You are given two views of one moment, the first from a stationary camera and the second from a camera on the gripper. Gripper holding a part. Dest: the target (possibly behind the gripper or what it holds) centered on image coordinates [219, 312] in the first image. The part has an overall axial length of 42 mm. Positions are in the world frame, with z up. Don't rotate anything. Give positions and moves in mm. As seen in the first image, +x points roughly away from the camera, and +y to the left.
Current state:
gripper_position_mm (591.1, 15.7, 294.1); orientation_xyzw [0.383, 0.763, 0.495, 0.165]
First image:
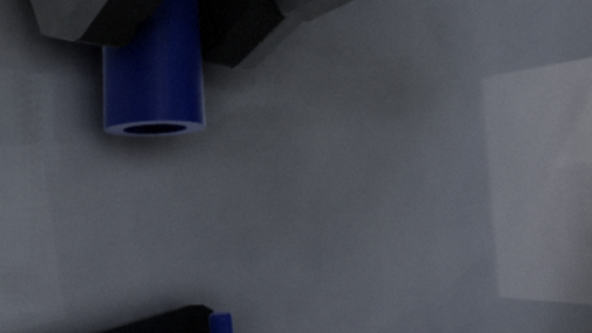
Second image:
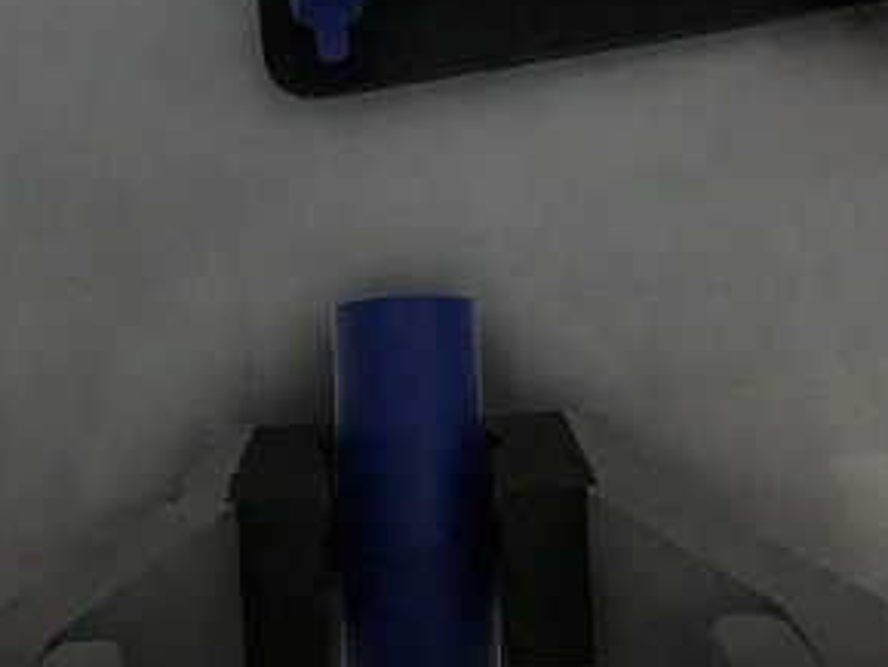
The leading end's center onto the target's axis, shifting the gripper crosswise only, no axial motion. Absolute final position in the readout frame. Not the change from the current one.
(588.0, 7.8, 294.1)
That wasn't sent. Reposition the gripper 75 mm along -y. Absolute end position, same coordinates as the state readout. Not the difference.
(591.1, -59.3, 294.1)
